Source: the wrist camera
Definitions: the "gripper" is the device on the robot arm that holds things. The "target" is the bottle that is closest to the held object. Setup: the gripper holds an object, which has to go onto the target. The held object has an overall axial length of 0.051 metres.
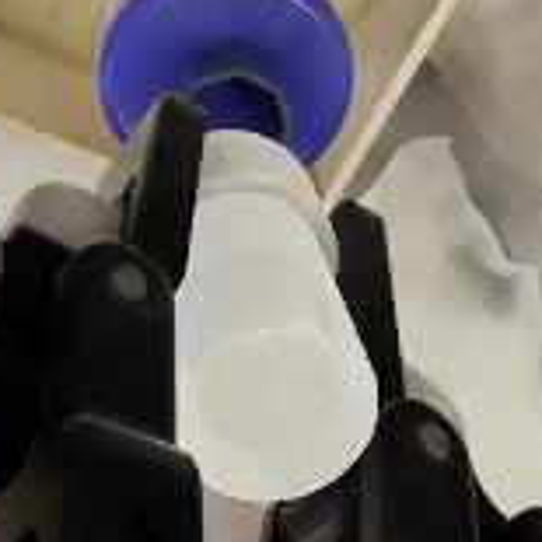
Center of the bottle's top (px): [233, 125]
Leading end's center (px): [224, 217]
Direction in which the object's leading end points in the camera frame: [-0.11, -0.32, 0.94]
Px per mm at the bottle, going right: 5.6
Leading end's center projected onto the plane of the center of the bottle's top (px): [215, 125]
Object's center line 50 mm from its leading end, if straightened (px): [248, 452]
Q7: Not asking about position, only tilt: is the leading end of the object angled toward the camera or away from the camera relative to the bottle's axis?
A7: Away
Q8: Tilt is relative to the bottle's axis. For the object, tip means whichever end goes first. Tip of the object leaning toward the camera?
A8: No
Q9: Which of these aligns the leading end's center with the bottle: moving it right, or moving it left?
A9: Right
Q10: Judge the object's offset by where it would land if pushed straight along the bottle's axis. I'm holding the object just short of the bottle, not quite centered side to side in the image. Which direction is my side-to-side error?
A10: Leftward.
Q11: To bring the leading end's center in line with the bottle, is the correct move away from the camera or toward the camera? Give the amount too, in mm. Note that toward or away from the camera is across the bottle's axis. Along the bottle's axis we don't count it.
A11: Away, 0.4 mm
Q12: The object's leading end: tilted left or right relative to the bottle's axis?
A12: Left
